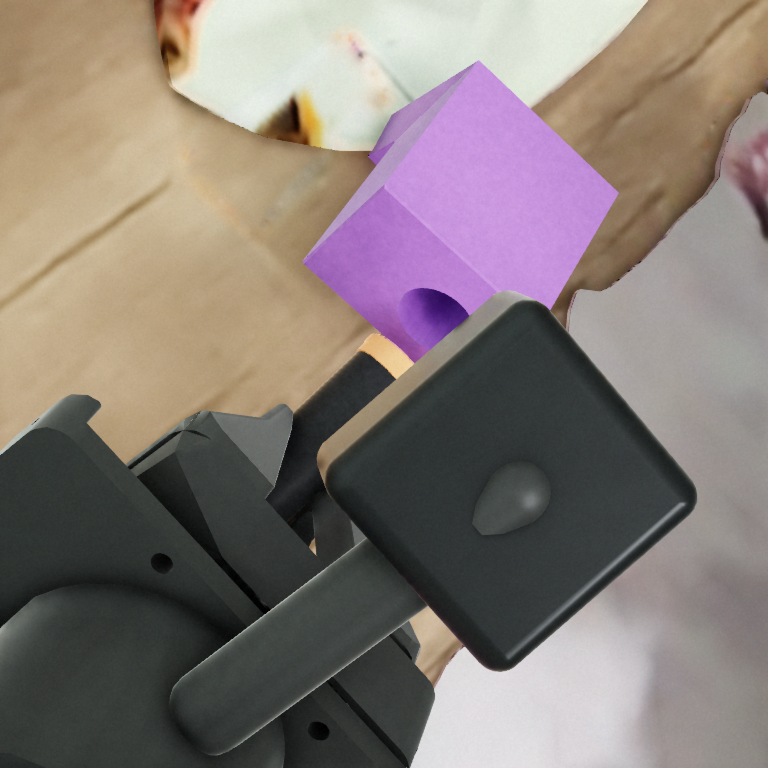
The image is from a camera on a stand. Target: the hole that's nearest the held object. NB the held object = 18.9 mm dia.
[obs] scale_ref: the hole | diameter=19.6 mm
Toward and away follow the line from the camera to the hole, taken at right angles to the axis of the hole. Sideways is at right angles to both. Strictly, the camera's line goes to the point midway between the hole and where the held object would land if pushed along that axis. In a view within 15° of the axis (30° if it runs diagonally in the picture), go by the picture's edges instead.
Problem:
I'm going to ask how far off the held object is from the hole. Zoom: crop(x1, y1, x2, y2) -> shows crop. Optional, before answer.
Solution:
crop(200, 230, 550, 580)
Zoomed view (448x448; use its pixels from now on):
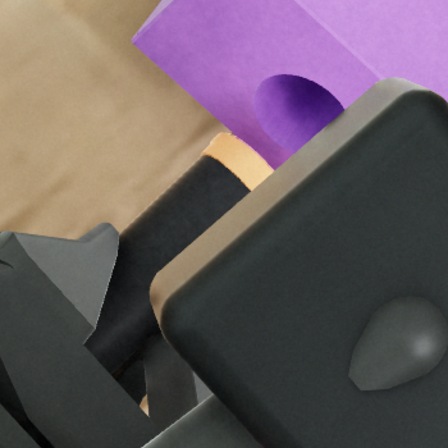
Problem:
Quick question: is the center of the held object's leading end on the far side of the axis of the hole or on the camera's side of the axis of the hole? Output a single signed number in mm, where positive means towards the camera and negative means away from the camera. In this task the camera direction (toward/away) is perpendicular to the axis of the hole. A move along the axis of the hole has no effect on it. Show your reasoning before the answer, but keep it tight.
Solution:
Leading end at [256, 168], hole at [301, 117]
Gap along the axis ≈ 5.6 mm
Pushed straight in, it lands at [269, 149]
Its miss has a component of 44.9 px away from the camera
Scale that way ≈ 3.61 px/mm
Offset = 44.9 / 3.61 = 12.4 mm
Answer: -12.4
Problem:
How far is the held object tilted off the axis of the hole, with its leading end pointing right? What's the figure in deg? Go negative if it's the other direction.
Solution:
12
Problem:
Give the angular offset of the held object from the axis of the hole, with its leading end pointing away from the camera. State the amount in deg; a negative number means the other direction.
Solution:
-26
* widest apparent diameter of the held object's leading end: 102 px
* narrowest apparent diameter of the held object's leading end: 25 px
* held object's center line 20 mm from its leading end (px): [179, 242]
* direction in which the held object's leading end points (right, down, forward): [0.70, -0.67, 0.23]
